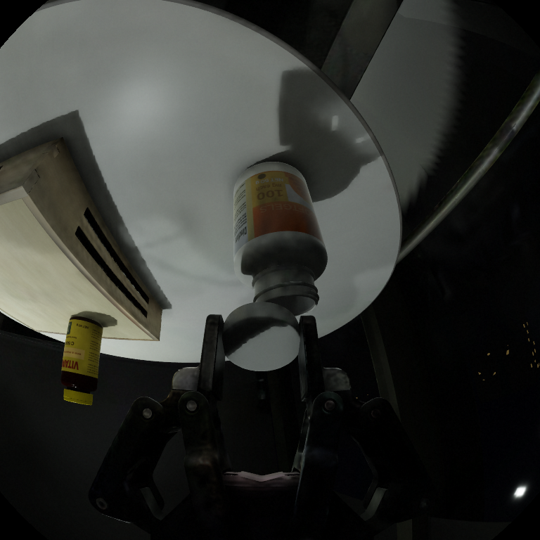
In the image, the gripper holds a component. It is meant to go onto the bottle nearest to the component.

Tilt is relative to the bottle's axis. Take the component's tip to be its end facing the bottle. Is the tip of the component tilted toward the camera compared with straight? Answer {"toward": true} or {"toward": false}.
{"toward": false}

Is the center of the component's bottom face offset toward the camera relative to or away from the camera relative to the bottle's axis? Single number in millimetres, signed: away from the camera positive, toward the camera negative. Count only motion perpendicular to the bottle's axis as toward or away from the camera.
-1.4

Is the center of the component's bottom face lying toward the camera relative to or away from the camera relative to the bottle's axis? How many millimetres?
1.4 mm toward
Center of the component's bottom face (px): (261, 332)
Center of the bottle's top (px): (287, 308)
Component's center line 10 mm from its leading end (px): (261, 345)
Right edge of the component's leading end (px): (299, 328)
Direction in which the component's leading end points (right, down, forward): [-0.03, -0.47, 0.88]
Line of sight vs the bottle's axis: 69°
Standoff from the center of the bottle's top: 12.6 mm
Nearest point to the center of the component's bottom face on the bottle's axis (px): (290, 329)
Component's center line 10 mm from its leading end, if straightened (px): (262, 350)
